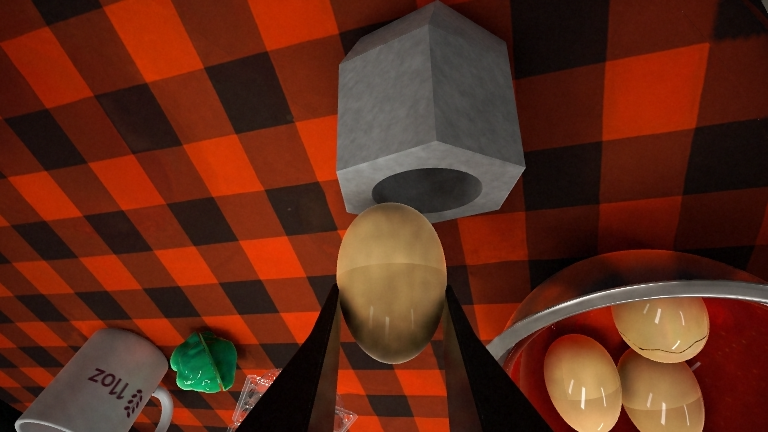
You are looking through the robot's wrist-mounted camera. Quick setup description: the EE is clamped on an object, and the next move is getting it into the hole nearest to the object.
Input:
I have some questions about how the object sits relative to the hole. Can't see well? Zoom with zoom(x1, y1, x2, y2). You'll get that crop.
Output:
zoom(250, 120, 540, 410)
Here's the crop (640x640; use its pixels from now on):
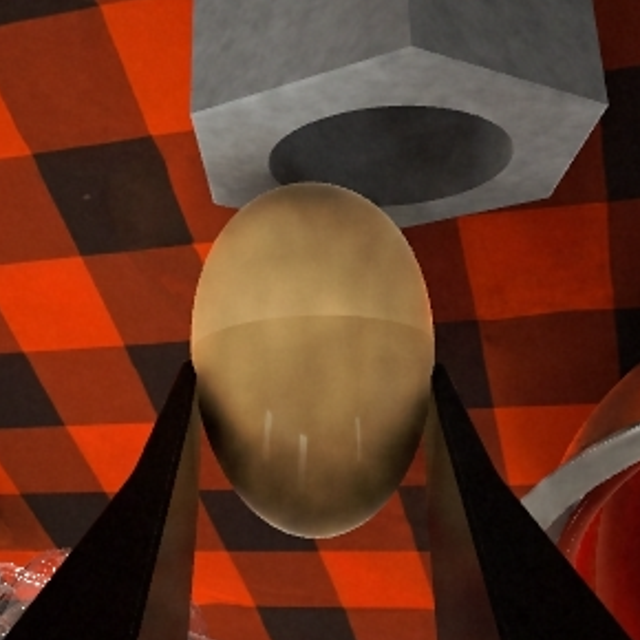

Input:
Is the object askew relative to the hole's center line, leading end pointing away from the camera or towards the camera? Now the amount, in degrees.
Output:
Towards, 1°

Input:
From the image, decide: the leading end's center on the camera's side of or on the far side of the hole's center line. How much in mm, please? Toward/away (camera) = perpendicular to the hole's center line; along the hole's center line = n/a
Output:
Far side, 7.9 mm

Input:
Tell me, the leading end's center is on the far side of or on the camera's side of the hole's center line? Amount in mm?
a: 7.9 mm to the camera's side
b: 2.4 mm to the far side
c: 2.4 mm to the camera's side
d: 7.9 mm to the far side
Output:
d

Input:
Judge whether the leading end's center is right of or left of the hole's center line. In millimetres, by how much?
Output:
Left, 16.1 mm

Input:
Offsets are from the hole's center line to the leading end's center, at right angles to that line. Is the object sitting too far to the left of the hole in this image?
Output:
Yes

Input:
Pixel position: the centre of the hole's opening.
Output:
[389, 162]

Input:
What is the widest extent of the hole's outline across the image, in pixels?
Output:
246 px

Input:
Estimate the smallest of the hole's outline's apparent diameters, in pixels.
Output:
99 px

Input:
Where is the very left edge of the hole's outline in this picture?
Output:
[268, 167]

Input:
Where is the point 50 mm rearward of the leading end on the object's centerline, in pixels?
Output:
[315, 448]

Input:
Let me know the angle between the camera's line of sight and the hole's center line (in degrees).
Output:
66°

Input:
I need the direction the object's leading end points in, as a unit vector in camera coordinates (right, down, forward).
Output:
[-0.03, -0.94, 0.35]

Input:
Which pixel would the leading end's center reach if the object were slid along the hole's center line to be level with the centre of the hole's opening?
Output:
[307, 181]

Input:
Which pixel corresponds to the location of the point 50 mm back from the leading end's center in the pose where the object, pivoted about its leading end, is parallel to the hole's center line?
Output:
[313, 447]
